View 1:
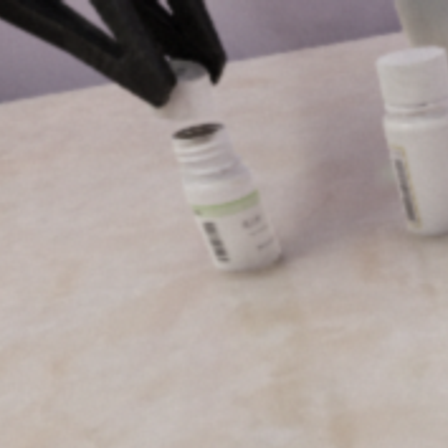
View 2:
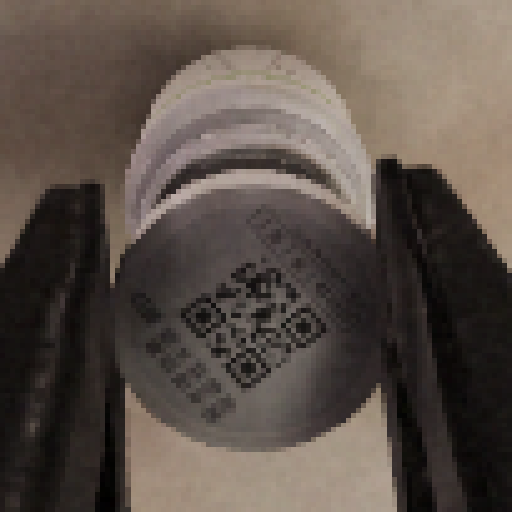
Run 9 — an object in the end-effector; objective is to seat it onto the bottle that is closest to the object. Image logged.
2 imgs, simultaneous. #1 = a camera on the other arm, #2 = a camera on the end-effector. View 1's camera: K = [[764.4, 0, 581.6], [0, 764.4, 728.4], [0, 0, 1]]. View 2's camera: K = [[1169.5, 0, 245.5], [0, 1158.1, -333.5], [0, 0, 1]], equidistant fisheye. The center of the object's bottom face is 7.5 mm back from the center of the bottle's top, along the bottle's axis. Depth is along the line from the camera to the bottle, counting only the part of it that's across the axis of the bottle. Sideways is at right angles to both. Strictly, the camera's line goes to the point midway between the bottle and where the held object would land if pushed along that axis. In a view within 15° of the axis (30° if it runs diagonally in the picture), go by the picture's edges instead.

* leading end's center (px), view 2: [253, 299]
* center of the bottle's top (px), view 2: [251, 247]
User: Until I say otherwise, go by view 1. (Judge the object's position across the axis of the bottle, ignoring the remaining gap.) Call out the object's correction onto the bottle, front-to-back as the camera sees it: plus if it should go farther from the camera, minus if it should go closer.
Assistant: -2.4 mm
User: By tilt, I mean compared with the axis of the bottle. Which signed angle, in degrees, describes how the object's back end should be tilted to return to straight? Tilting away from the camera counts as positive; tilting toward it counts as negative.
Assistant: +8°
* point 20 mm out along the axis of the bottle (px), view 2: [253, 317]
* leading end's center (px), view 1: [183, 107]
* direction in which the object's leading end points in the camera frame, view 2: [0.00, 0.36, 0.93]
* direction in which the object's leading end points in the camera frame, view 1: [-0.06, 0.55, 0.83]
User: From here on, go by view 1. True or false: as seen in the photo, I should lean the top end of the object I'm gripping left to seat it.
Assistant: True
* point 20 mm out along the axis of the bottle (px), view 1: [172, 67]
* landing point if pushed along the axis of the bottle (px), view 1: [192, 131]
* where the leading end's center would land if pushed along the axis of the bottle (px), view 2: [252, 274]
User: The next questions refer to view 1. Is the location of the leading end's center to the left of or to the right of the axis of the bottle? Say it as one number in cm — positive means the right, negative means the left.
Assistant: -0.19
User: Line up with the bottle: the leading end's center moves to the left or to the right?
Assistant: right
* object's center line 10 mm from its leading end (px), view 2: [253, 319]
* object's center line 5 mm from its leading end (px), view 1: [178, 92]
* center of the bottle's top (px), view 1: [197, 131]
